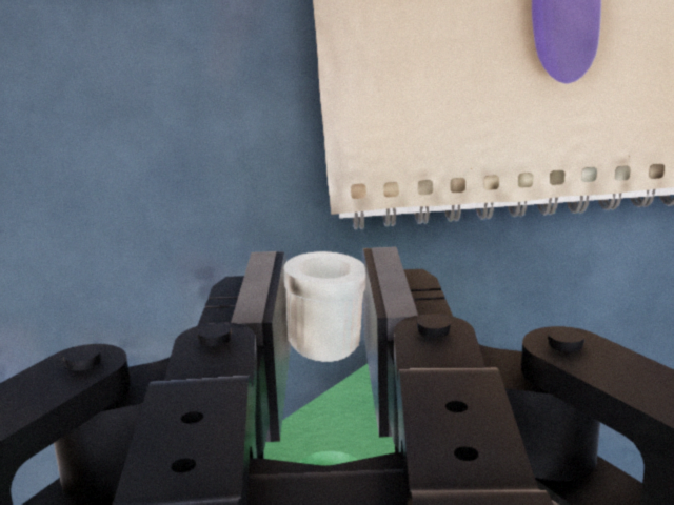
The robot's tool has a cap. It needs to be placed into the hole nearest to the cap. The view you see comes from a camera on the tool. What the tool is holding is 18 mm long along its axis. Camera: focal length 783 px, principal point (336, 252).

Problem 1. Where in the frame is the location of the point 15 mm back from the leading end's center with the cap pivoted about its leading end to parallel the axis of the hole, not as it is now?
(325, 280)

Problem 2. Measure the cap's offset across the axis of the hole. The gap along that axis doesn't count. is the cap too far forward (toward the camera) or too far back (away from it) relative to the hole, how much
too far forward, 5.0 mm

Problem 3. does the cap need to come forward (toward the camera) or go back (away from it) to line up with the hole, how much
back, 5.0 mm

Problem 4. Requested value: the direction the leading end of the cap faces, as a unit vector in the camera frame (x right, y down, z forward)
[-0.03, 0.93, 0.38]

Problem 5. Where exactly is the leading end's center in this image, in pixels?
(324, 347)

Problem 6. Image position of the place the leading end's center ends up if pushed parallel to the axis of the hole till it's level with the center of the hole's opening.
(321, 487)

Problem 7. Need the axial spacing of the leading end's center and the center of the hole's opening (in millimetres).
34.8 mm

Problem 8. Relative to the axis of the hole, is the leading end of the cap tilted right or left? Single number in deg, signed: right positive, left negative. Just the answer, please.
-0.8
